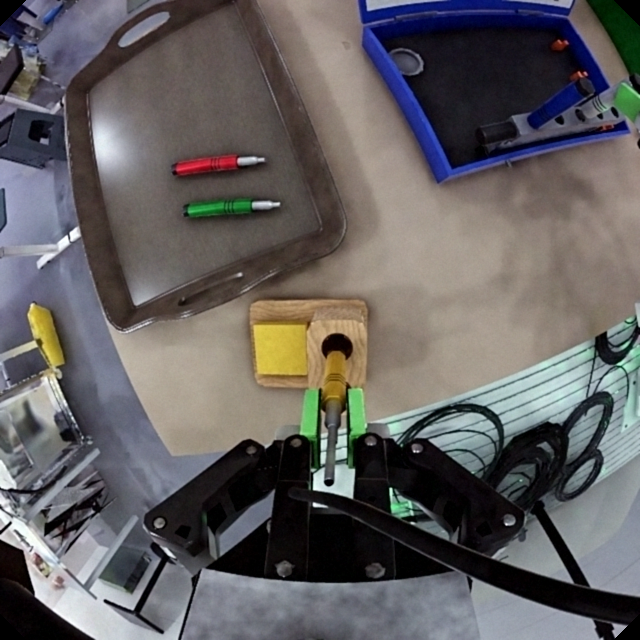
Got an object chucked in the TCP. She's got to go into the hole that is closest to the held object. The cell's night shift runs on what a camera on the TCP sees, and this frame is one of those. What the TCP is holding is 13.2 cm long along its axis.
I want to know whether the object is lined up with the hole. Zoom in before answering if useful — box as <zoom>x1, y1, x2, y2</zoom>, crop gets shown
<zoom>270, 300, 370, 400</zoom>
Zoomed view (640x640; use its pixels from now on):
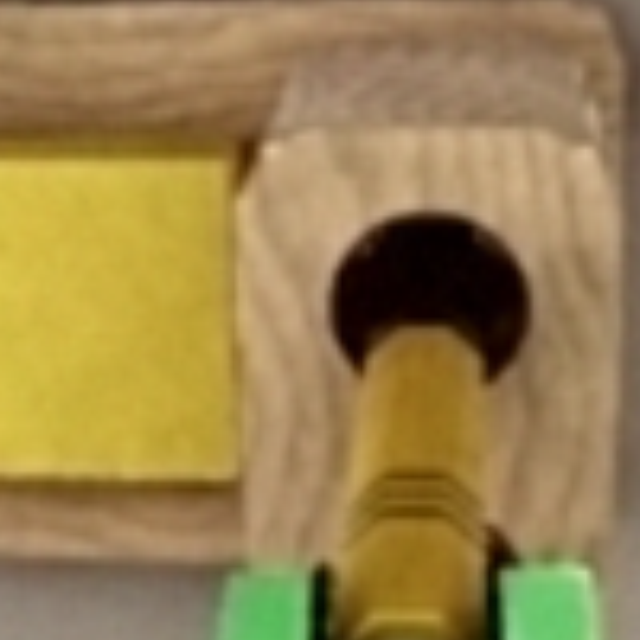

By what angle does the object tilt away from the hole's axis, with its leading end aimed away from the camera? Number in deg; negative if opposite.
-1
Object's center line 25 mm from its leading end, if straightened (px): (420,436)
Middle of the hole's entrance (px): (429,307)
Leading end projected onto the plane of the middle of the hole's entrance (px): (427,336)
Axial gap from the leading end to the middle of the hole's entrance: 6.5 mm

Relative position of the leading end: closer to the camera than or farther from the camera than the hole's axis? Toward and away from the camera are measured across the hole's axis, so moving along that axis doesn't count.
Farther
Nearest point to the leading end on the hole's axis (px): (428,325)
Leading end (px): (426,354)
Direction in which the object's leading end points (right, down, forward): [0.07, -0.24, 0.97]
